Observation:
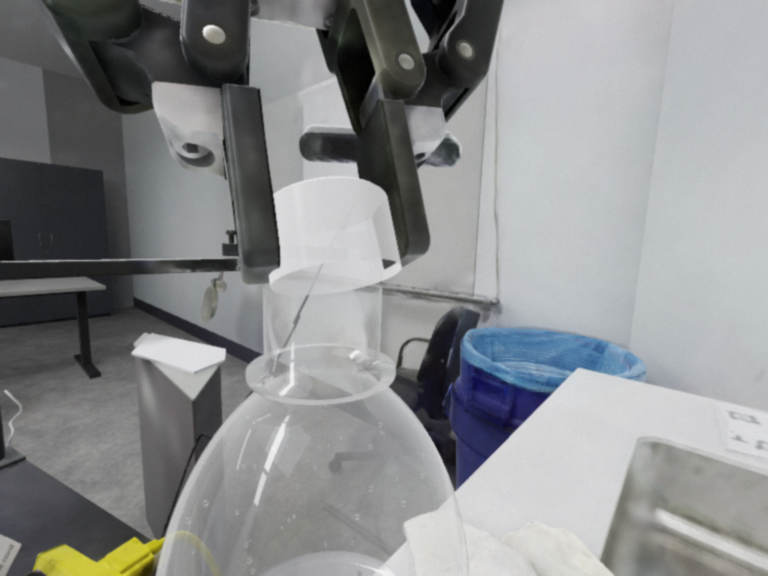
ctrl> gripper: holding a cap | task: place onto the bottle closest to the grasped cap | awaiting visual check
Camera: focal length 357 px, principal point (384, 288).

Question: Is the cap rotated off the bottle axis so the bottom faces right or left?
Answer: Right
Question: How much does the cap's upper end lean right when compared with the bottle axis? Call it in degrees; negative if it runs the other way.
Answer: -10
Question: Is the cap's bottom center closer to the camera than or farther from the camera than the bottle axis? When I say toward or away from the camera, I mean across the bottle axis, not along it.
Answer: Farther
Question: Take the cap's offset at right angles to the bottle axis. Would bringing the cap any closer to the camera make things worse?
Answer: No
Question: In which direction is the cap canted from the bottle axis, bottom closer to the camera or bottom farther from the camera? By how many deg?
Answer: 20° closer
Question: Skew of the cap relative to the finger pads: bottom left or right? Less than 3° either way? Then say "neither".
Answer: neither
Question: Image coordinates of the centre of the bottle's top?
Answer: (323, 362)
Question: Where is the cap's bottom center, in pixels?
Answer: (337, 279)
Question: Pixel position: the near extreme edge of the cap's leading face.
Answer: (334, 261)
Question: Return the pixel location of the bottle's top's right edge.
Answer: (395, 361)
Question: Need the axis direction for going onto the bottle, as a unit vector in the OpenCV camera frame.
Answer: [-0.03, 0.99, 0.14]
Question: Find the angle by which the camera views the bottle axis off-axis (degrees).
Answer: 70
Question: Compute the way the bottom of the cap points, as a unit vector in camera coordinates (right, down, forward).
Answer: [0.18, 0.97, -0.18]
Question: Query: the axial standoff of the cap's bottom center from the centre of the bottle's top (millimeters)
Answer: 18.8
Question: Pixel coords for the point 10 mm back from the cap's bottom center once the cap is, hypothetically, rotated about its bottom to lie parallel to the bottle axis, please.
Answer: (338, 235)
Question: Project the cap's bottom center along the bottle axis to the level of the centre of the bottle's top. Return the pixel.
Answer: (336, 358)
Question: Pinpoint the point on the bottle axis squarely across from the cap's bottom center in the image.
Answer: (324, 280)
